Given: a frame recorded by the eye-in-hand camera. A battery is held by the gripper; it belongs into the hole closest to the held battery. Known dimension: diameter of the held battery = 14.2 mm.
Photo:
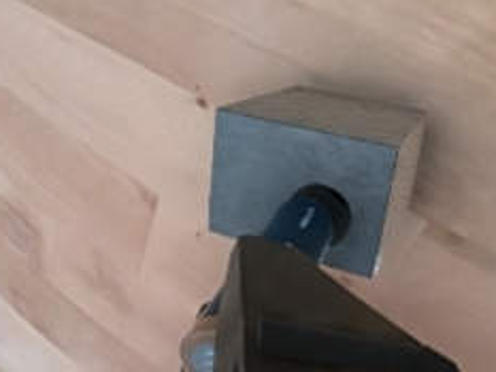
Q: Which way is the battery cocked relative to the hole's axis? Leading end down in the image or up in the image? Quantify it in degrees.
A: 4° up

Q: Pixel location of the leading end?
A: (303, 225)

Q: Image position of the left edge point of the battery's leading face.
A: (274, 222)

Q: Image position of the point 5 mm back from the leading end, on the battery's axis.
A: (298, 235)

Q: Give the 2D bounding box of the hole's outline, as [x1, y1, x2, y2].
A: [286, 183, 352, 247]

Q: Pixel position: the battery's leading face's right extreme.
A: (334, 227)

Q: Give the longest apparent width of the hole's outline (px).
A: 69

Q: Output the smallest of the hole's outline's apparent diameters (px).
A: 60

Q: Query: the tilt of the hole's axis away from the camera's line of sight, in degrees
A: 28

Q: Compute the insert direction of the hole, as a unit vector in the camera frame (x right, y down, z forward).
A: [0.33, -0.22, 0.92]

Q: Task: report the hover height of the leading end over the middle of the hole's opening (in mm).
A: 3.6

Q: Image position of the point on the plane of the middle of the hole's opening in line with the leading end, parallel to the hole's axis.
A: (309, 219)
